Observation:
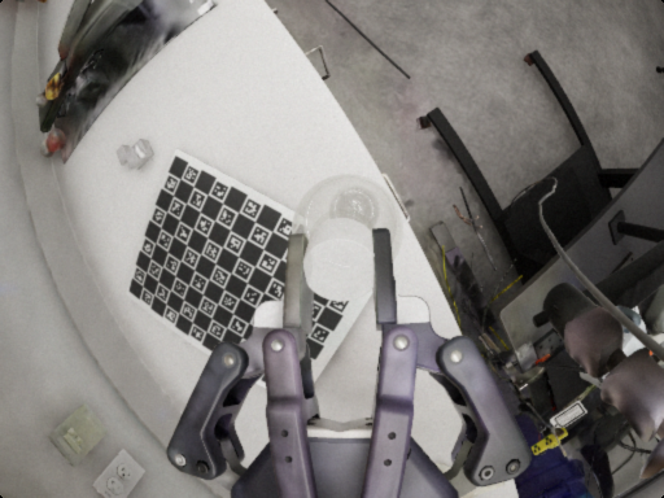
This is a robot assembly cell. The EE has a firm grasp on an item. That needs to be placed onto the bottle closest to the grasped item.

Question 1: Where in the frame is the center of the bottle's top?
[343, 243]
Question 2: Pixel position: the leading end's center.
[342, 249]
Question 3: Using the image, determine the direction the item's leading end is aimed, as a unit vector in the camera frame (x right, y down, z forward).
[0.07, -0.51, 0.86]
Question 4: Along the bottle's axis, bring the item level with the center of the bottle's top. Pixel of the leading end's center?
[343, 244]
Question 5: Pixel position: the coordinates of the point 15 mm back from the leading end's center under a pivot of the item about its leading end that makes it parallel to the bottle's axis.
[339, 256]
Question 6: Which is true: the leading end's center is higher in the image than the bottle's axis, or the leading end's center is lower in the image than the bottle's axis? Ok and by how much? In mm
Lower, 0.5 mm
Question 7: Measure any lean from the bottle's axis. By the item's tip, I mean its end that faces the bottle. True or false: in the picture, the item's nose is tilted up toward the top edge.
True
